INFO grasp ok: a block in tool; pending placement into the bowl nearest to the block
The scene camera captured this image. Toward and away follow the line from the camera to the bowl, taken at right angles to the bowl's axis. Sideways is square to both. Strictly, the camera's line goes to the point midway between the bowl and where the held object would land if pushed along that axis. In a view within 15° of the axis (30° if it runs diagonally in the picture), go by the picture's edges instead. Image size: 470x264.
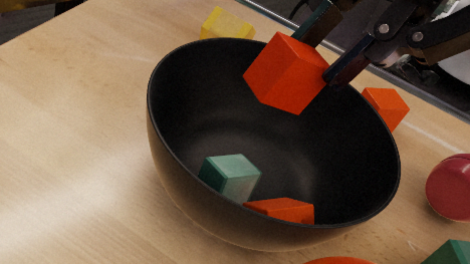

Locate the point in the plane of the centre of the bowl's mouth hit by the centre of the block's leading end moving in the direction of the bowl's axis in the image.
[264, 106]
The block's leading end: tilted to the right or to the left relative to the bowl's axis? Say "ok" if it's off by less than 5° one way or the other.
left
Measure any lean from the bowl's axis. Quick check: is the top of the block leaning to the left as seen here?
No.
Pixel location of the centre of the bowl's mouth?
[275, 116]
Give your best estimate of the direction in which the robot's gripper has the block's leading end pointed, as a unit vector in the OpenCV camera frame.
[-0.51, 0.70, 0.49]
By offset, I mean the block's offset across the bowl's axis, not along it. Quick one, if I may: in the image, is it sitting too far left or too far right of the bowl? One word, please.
left
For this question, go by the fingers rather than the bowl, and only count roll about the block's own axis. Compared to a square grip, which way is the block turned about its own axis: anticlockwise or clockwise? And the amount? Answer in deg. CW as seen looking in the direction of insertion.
clockwise, 12°
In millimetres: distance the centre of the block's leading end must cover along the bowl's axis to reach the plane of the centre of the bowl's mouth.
9.3 mm
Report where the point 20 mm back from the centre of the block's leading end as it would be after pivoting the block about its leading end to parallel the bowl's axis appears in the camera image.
[282, 72]
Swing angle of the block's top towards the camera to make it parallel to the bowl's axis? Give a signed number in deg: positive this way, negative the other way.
16
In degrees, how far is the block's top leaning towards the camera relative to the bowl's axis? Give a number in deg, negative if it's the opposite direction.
-16
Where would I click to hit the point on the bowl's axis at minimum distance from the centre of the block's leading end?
[281, 105]
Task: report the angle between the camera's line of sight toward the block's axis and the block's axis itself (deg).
72°
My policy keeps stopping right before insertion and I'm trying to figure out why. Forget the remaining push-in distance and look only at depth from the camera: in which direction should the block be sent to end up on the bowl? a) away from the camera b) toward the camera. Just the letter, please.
b
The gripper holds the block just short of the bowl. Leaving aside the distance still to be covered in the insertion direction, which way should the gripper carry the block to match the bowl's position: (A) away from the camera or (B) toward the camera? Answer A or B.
B
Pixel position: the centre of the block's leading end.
[270, 96]
